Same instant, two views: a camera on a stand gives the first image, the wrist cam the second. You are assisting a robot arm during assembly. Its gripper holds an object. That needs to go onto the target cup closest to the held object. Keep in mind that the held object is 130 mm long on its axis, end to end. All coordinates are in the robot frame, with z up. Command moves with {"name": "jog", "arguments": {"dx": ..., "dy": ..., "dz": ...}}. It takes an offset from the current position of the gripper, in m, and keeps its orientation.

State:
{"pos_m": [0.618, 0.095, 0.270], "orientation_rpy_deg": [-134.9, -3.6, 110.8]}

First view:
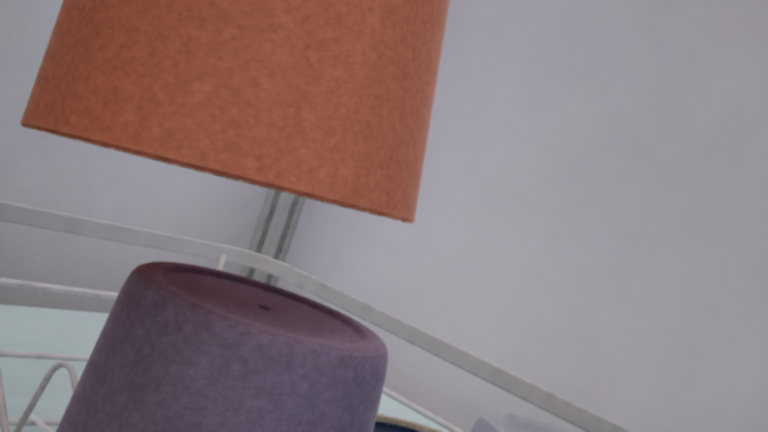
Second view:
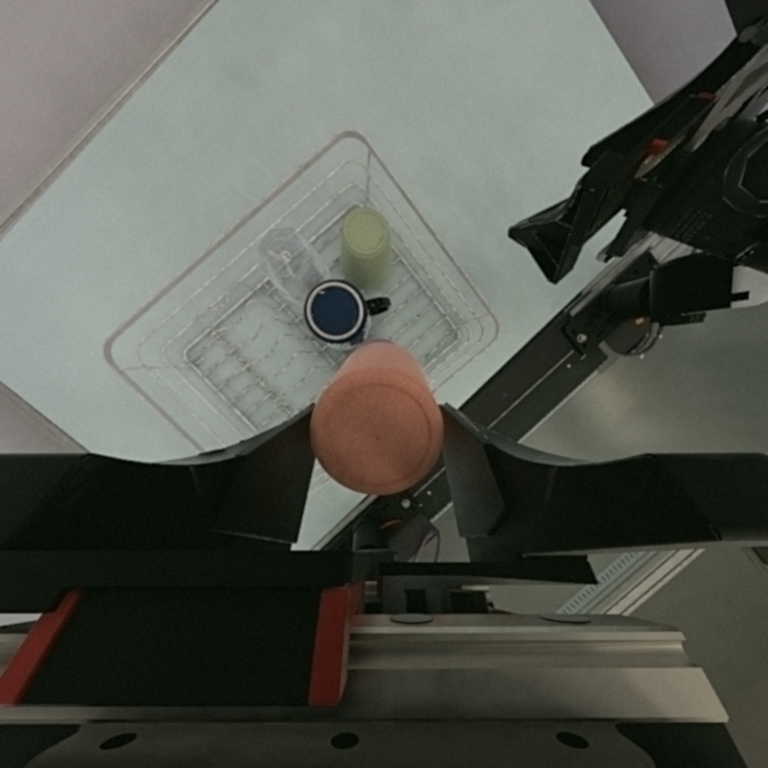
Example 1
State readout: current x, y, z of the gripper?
[0.618, 0.095, 0.270]
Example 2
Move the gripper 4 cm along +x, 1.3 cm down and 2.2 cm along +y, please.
{"name": "jog", "arguments": {"dx": 0.040, "dy": 0.022, "dz": -0.013}}
